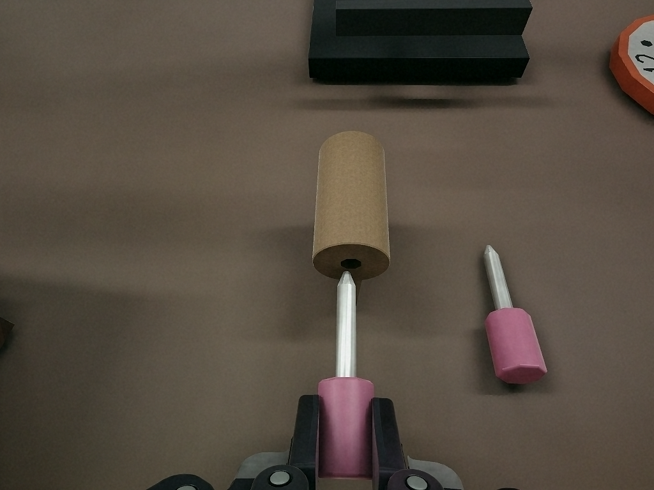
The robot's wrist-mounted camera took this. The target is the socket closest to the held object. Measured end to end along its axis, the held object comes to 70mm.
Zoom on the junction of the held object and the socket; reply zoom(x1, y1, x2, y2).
zoom(310, 250, 410, 350)
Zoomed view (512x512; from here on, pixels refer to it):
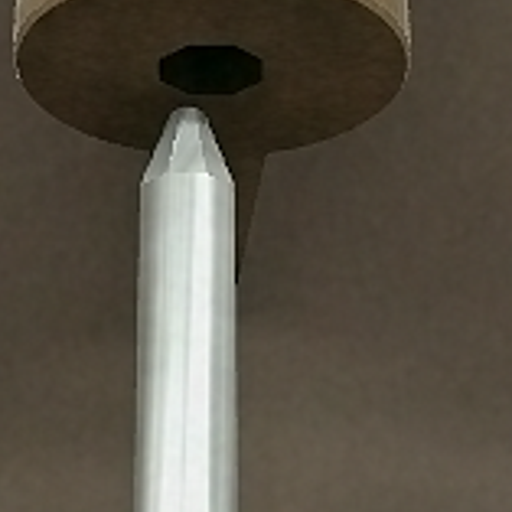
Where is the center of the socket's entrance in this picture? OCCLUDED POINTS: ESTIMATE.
[210, 70]
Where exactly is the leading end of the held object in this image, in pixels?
[187, 111]
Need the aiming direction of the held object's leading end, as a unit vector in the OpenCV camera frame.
[0.03, -0.85, 0.53]
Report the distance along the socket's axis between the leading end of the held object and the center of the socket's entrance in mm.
2.4 mm
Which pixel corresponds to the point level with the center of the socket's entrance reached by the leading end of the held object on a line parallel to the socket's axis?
[187, 83]
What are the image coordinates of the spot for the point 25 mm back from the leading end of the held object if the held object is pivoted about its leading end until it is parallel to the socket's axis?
[183, 426]
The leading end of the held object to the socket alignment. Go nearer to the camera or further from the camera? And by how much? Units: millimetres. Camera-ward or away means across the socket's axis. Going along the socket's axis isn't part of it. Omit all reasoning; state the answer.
nearer, 2.2 mm
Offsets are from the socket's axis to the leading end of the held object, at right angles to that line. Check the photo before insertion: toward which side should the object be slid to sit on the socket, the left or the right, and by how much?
The right, 1.7 mm
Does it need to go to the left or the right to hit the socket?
right
